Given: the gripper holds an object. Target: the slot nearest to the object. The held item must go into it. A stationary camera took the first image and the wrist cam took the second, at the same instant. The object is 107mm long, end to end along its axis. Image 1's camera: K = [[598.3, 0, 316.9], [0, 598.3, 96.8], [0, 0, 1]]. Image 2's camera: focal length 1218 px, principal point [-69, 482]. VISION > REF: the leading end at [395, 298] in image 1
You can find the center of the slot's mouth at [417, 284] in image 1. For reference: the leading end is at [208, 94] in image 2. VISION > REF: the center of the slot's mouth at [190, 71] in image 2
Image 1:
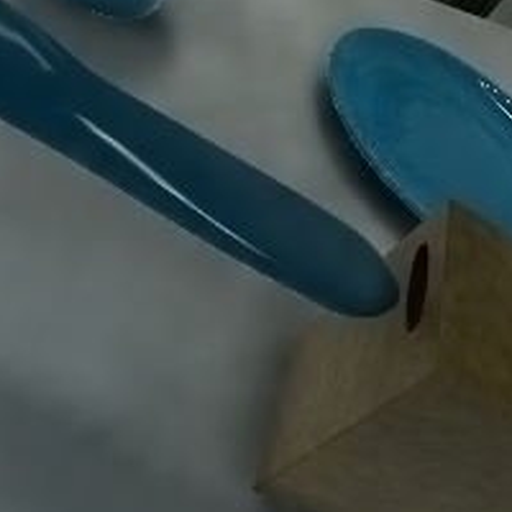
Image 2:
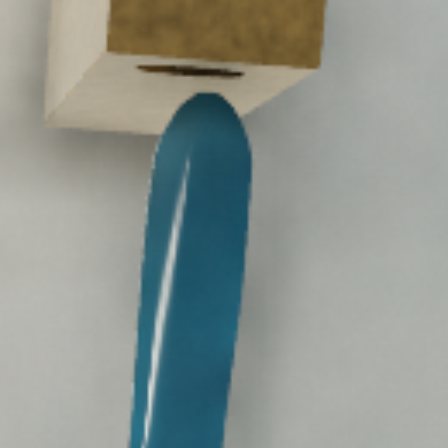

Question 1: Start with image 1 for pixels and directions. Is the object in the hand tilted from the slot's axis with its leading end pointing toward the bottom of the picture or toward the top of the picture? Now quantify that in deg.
0 degrees
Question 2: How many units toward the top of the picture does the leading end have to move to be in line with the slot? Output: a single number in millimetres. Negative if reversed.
2.8
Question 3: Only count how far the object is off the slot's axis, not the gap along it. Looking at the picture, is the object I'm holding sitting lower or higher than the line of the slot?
lower
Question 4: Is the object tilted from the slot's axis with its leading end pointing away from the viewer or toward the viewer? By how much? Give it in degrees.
0 degrees
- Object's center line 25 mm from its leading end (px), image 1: [223, 197]
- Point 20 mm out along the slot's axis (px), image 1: [285, 207]
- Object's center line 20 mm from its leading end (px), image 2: [194, 254]
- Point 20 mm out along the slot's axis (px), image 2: [178, 233]
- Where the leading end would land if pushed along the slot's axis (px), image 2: [210, 75]
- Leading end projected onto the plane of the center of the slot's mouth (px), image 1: [410, 306]
